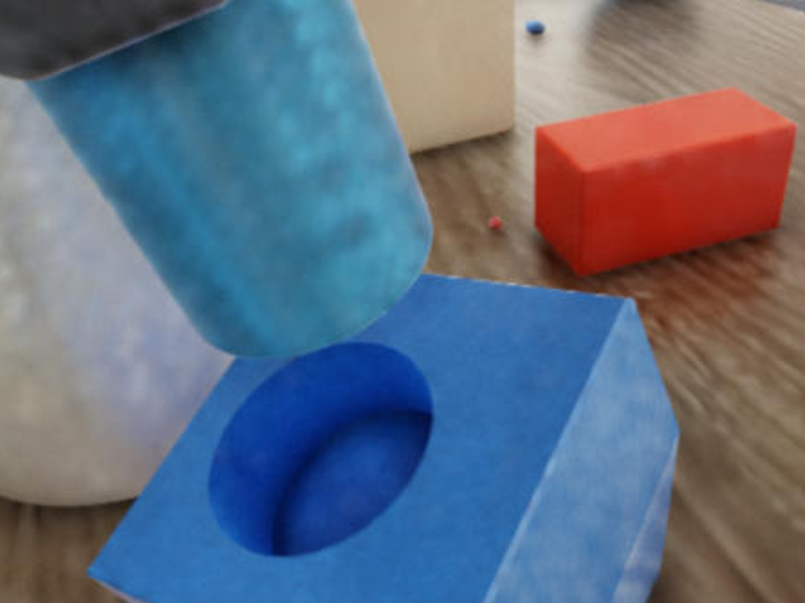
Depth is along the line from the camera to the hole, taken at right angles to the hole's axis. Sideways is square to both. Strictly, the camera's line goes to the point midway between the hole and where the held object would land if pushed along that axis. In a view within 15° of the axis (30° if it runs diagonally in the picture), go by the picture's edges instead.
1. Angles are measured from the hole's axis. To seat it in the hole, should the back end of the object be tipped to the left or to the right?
left
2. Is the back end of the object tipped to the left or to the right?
right
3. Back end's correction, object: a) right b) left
b
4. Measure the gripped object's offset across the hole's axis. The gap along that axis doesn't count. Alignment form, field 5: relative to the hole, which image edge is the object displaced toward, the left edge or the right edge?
Right edge
